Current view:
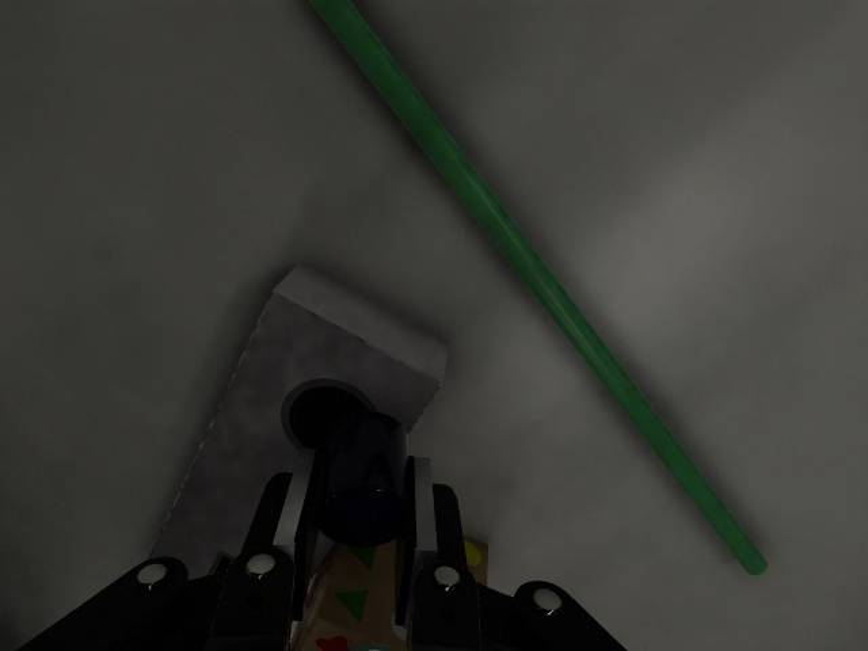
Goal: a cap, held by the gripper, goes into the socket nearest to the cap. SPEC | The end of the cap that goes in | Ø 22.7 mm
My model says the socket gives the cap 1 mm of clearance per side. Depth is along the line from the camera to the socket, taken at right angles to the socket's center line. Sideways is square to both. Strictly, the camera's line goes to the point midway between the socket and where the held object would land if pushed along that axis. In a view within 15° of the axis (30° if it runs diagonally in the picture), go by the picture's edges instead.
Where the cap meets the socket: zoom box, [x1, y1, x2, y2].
[210, 330, 490, 610]
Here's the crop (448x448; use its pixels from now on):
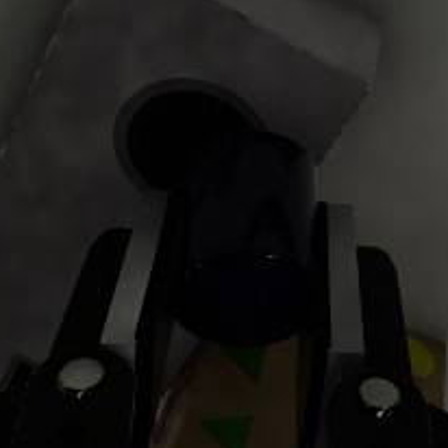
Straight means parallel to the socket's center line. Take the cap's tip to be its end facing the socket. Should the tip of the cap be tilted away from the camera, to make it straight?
Yes
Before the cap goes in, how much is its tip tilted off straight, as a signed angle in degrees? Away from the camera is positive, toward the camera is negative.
-6°
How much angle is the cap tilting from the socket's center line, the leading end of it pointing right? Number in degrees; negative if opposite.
-11
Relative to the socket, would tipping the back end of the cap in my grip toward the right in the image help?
No
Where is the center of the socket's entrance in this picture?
(192, 149)
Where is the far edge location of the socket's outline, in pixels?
(173, 198)
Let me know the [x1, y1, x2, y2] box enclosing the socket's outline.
[126, 90, 259, 204]
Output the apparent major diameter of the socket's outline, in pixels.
136 px
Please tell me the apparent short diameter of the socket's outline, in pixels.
109 px
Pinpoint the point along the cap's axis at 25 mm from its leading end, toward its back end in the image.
(245, 296)
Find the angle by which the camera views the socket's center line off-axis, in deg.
37°
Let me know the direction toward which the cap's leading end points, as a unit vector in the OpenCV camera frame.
[-0.05, -0.56, 0.83]
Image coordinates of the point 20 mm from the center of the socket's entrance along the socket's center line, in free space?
(160, 218)
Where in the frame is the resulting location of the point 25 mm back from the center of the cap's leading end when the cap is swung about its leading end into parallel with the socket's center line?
(218, 276)
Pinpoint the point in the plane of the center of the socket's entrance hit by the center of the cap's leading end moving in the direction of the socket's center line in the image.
(260, 154)
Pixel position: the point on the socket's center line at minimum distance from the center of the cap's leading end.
(182, 170)
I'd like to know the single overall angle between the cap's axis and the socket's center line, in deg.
13°
